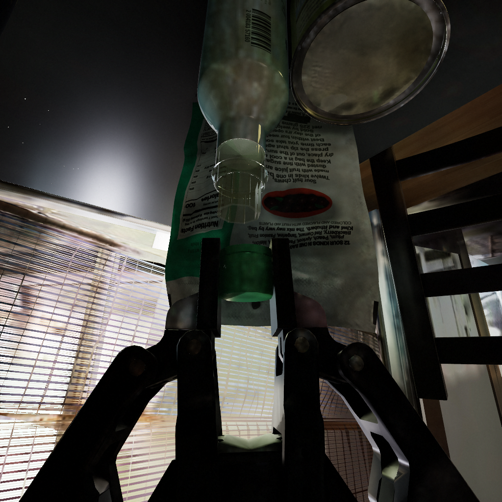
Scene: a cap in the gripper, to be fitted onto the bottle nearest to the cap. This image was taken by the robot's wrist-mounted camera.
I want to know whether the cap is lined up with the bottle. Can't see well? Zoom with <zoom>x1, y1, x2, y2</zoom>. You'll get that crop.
<zoom>160, 140, 320, 300</zoom>
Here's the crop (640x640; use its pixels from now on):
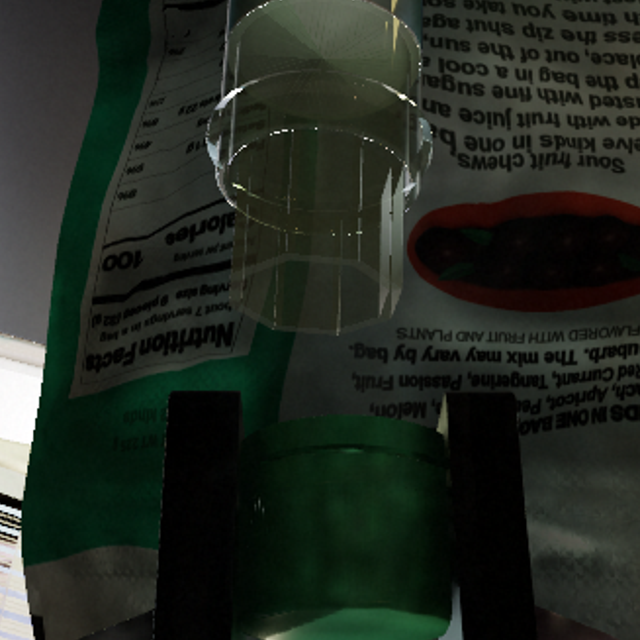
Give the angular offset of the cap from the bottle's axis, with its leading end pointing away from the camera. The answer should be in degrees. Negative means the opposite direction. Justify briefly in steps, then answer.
Leading end at (346, 454)
10 mm back along its center line: (346, 540)
If it were straight, that would be at (344, 540)
The difference has a component of 0.2 px towards the camera
At about 2.4 px/mm, that's 0.2 / 2.4 = 0.1 mm
Its back end leans asin(0.1 / 10) = 1° that way, so its leading end points away from the camera
So: 1
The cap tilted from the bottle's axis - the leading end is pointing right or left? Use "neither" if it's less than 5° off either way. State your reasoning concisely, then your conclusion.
Leading end at (346, 454)
10 mm back along its center line: (346, 540)
If it were straight, that would be at (344, 540)
The difference has a component of 2.5 px right
At about 9.18 px/mm, that's 2.5 / 9.18 = 0.3 mm
Its back end leans asin(0.3 / 10) = 2° that way, so its leading end points left
So: neither
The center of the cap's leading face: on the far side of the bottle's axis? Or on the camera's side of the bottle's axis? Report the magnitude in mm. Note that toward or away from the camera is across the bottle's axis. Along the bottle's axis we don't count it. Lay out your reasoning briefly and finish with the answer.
Leading end at (346, 454), bottle at (313, 297)
Gap along the axis ≈ 16.8 mm
Pushed straight on, it lands at (350, 318)
Its miss has a component of 19.5 px away from the camera
Scale that way ≈ 3.94 px/mm
Offset = 19.5 / 3.94 = 4.9 mm
So: Far side, 4.9 mm
